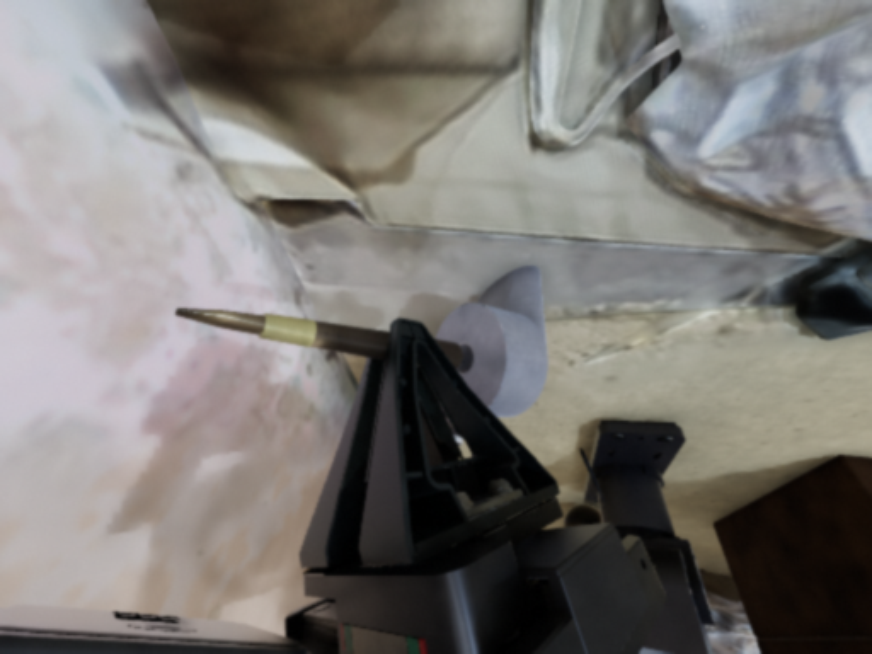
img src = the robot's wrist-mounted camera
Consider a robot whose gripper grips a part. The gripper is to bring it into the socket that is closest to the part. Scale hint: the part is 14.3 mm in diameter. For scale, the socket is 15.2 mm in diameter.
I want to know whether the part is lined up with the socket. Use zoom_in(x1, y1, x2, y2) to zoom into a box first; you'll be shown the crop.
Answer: zoom_in(340, 240, 520, 420)
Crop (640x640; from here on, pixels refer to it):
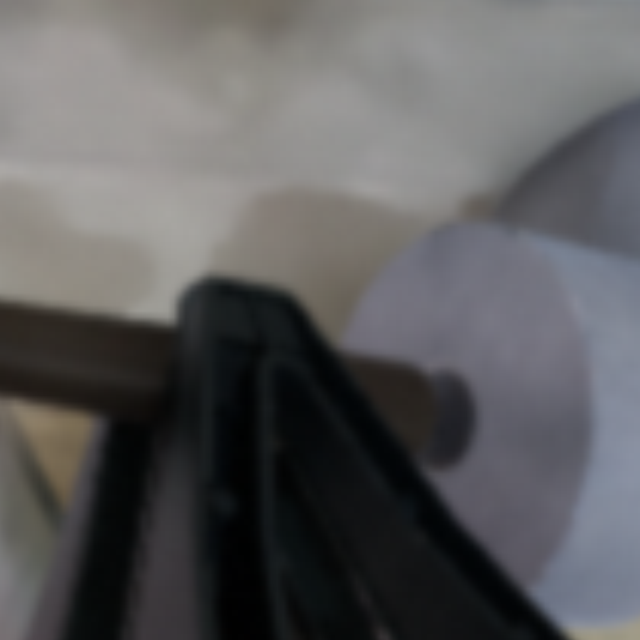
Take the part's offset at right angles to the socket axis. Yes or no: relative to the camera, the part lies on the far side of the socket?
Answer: No
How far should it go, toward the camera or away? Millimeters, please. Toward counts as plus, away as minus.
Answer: -5 mm
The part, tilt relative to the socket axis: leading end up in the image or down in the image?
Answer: down
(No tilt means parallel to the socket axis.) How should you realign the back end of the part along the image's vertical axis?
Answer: Tilt it down
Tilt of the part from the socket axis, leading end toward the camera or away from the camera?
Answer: away
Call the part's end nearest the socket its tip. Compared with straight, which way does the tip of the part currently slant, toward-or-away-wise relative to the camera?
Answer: Away from the camera
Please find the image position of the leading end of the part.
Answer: (405, 413)
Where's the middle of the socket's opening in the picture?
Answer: (439, 420)
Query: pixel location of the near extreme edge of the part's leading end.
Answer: (442, 418)
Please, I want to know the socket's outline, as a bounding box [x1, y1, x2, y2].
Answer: [406, 369, 474, 471]
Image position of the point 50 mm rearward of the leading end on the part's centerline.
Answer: (83, 362)
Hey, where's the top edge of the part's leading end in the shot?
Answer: (412, 363)
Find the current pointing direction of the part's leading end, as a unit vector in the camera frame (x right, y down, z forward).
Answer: [0.74, 0.17, 0.65]
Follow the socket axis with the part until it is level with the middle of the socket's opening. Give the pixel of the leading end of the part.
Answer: (464, 420)
